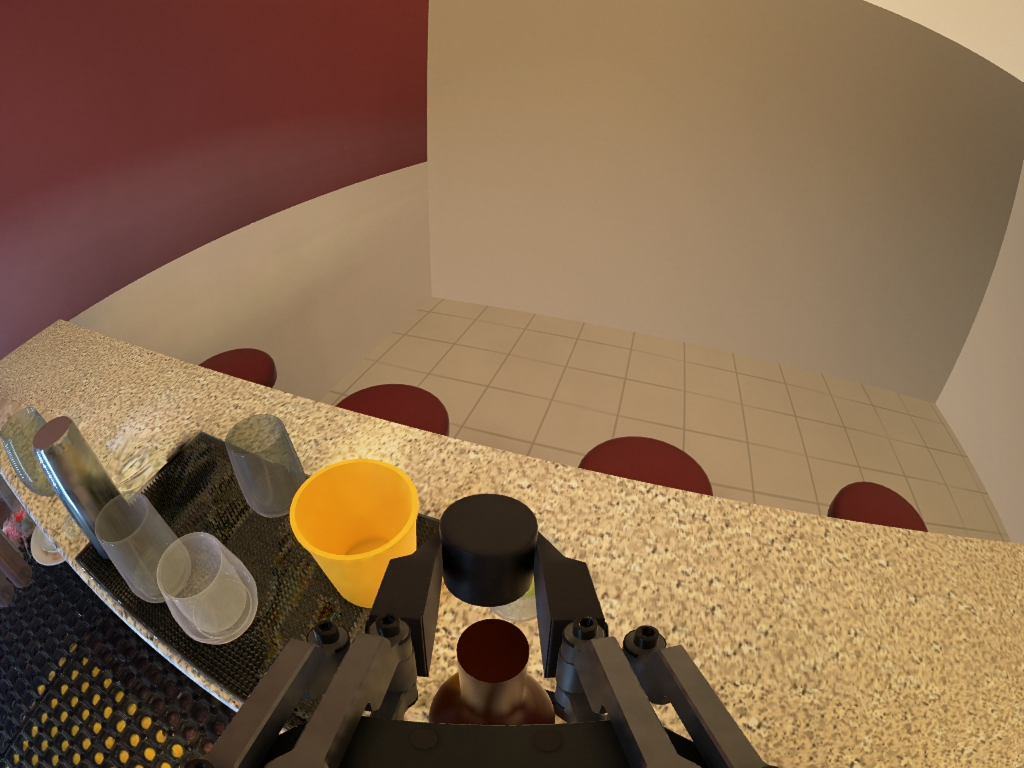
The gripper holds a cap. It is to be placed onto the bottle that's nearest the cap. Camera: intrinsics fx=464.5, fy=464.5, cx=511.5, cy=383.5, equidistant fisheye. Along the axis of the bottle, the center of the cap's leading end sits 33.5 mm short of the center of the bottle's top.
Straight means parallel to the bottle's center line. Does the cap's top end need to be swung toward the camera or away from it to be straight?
The top end needs to be swung toward the camera.

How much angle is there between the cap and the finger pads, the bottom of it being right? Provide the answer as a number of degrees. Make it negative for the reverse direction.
0

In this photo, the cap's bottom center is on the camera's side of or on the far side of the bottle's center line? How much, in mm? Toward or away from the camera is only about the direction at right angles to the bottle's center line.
14.8 mm to the far side

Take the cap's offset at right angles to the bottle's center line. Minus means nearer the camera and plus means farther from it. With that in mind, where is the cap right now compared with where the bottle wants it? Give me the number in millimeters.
+14.8 mm

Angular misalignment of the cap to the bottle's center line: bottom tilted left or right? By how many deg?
0°
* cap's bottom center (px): (488, 573)
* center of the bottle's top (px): (493, 649)
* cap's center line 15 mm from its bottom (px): (488, 541)
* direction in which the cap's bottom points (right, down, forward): [-0.04, 0.92, 0.38]
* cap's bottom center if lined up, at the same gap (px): (493, 610)
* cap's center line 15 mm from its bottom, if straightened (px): (488, 548)
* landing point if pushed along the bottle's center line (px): (488, 616)
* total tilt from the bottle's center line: 12°
